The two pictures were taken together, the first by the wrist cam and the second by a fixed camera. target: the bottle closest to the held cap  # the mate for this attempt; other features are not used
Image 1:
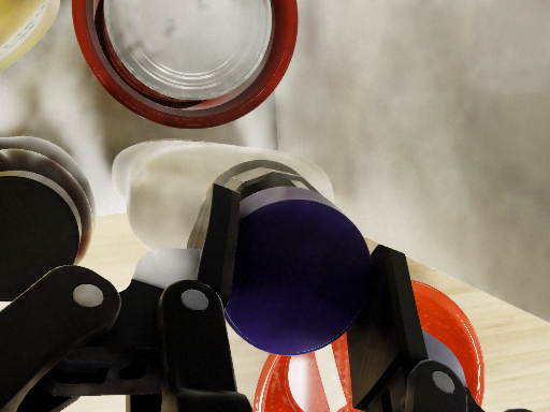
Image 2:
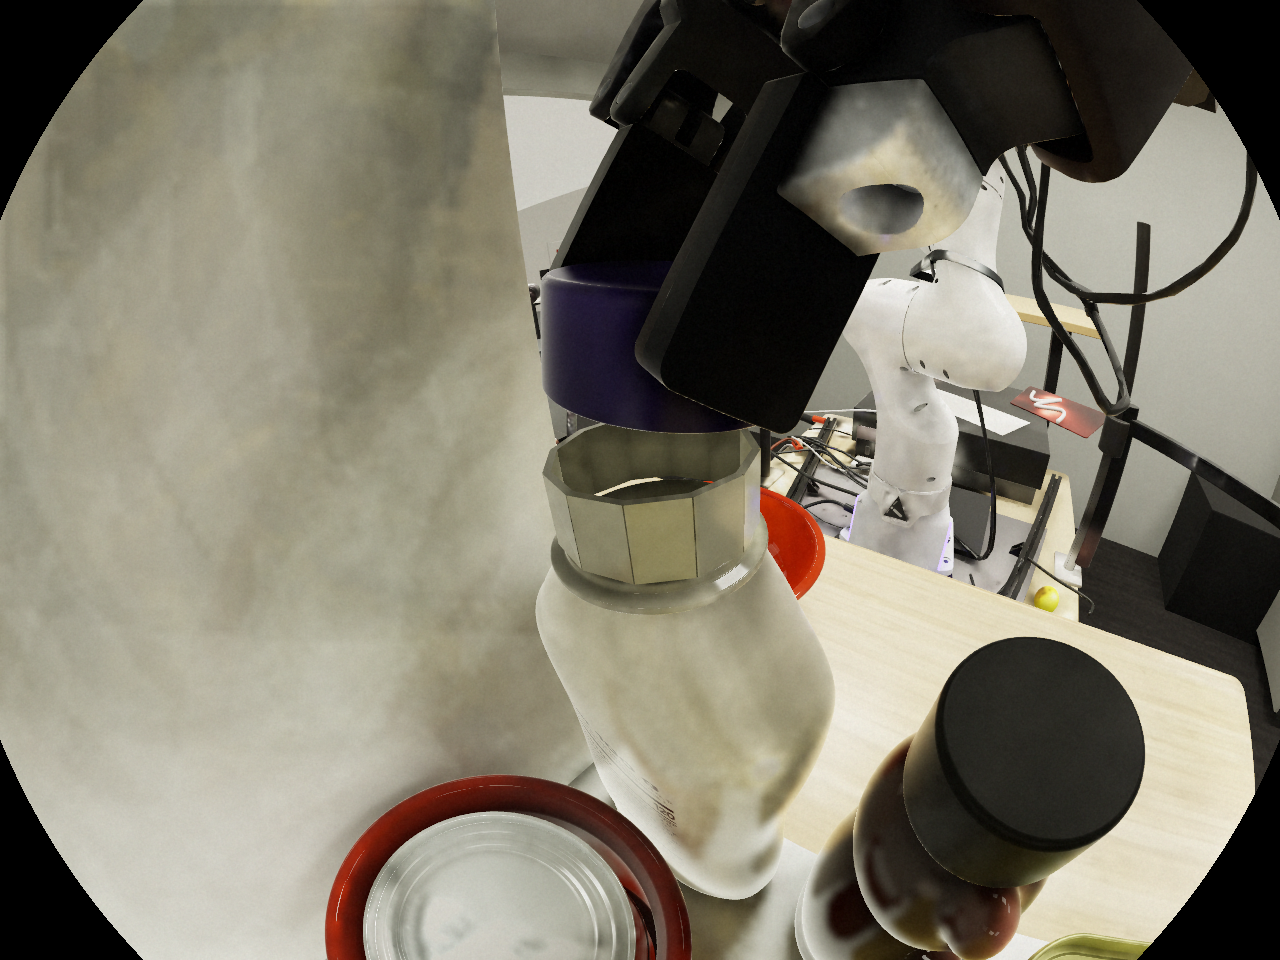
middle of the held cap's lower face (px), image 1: [283, 260]
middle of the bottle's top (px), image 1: [275, 233]
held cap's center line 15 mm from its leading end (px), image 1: [293, 277]
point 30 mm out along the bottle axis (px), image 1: [312, 257]
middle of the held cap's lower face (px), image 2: [670, 379]
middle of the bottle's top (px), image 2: [650, 448]
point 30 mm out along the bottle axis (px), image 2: [628, 265]
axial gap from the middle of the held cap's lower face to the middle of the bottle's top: 11 mm
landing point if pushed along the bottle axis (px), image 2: [675, 438]
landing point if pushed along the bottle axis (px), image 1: [272, 251]
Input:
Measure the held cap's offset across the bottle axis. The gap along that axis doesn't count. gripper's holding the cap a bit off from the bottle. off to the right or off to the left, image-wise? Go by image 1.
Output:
to the left
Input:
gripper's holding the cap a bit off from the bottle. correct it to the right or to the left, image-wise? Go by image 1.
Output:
to the right
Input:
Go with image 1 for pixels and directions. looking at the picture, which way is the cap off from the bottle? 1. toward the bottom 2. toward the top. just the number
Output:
1
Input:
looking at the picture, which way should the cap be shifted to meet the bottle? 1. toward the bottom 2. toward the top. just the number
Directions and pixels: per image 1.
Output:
2
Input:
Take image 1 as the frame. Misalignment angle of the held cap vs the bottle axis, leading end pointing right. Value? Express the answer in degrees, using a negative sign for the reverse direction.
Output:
9
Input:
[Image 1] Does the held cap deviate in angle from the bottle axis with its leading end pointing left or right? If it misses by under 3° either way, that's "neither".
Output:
right
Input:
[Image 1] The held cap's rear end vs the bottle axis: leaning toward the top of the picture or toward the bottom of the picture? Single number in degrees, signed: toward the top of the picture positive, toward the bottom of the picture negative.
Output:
-2
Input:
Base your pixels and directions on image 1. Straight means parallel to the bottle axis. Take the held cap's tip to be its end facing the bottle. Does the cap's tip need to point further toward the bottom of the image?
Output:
Yes
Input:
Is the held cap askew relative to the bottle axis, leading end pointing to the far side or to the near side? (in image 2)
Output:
far side
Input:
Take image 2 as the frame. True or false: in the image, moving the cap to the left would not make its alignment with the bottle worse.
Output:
True
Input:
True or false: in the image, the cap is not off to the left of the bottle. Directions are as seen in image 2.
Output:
True
